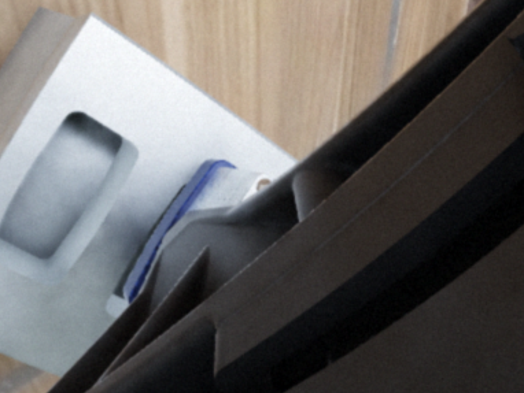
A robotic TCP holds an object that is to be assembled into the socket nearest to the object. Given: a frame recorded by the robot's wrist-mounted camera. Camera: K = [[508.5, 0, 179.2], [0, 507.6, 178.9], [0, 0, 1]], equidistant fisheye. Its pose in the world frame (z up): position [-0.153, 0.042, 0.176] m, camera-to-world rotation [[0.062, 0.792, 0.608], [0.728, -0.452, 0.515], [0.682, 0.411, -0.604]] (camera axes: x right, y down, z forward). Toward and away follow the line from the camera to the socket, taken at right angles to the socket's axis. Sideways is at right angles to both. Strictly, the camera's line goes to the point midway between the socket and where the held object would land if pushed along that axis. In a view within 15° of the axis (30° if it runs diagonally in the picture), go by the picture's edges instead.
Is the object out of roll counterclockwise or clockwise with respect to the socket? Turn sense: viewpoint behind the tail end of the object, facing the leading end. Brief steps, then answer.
Across its leading end, its midline runs from (149, 311) to (235, 175)
Matched to the socket, that would run from (152, 312) to (233, 173)
So it's rolled about 2° clockwise
=> Clockwise

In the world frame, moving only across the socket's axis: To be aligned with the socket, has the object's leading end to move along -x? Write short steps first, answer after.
Move right ≈ -8.6 mm, along [-0.42, 0.89, 0.18]
Move to the far side ≈ 4.9 mm, along [0.85, 0.31, 0.43]
x: -8.6 × -0.42 + 4.9 × 0.85 = 7.8 mm
=> No

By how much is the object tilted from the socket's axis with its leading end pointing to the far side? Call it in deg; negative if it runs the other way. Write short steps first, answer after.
Leading end at (193, 243)
10 mm back along its center line: (203, 250)
If it were straight, that would be at (205, 255)
The difference has a component of 5.0 px to the near side
At about 2.82 px/mm, that's 5.0 / 2.82 = 1.8 mm
Its tail end leans asin(1.8 / 10) = 10° that way, so its leading end points to the far side
=> 10

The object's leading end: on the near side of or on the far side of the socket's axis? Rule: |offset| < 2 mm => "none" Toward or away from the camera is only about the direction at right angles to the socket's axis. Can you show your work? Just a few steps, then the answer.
Leading end at (193, 243), socket at (174, 262)
Gap along the axis ≈ 7.1 mm
Pushed straight in, it lands at (185, 235)
Its miss has a component of 12.9 px to the near side
Scale that way ≈ 2.61 px/mm
Offset = 12.9 / 2.61 = 4.9 mm
=> Near side

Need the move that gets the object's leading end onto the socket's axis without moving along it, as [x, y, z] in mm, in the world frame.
[7.8, -6.1, 0.6]

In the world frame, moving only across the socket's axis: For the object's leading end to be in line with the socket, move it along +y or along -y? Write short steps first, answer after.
Move right ≈ -8.6 mm, along [-0.42, 0.89, 0.18]
Move to the far side ≈ 4.9 mm, along [0.85, 0.31, 0.43]
y: -8.6 × 0.89 + 4.9 × 0.31 = -6.1 mm
=> -y

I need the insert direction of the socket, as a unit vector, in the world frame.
[0.33, 0.34, -0.88]

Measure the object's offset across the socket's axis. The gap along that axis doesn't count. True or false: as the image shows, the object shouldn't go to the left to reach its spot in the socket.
False

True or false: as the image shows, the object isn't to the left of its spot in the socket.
True
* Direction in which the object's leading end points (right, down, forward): [-0.28, -0.08, 0.96]
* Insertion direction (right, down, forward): [-0.34, -0.26, 0.91]
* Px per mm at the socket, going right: 3.0
